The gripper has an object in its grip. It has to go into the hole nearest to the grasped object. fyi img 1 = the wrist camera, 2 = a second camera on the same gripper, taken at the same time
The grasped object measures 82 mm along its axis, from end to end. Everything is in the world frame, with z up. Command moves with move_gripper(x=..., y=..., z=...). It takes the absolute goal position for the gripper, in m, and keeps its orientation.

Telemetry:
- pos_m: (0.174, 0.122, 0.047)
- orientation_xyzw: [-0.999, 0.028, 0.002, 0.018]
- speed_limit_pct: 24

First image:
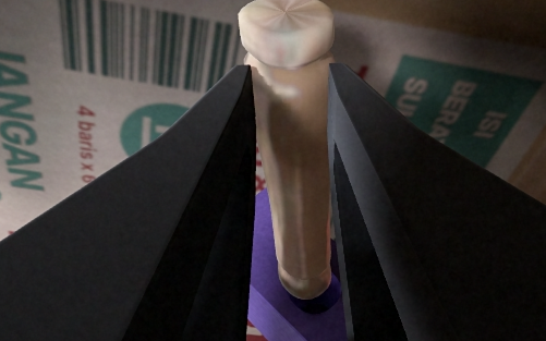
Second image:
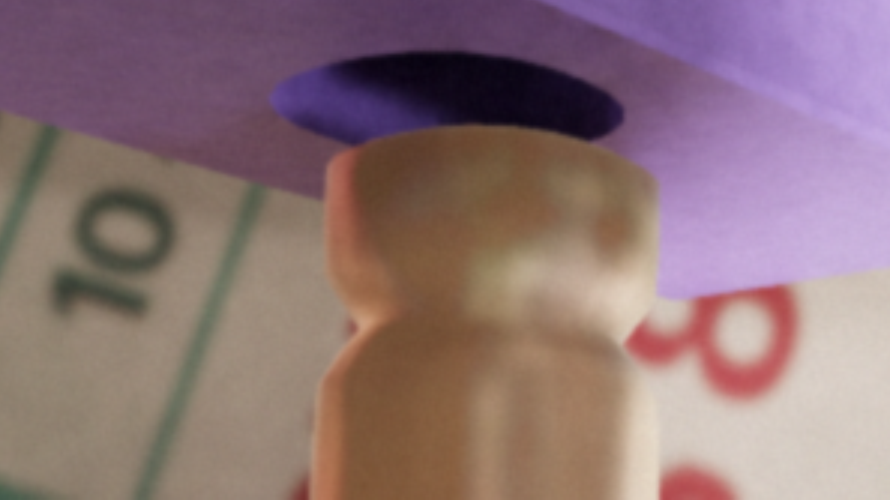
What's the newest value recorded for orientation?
[-0.999, 0.028, 0.002, 0.018]
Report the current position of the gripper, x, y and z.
(0.174, 0.122, 0.047)
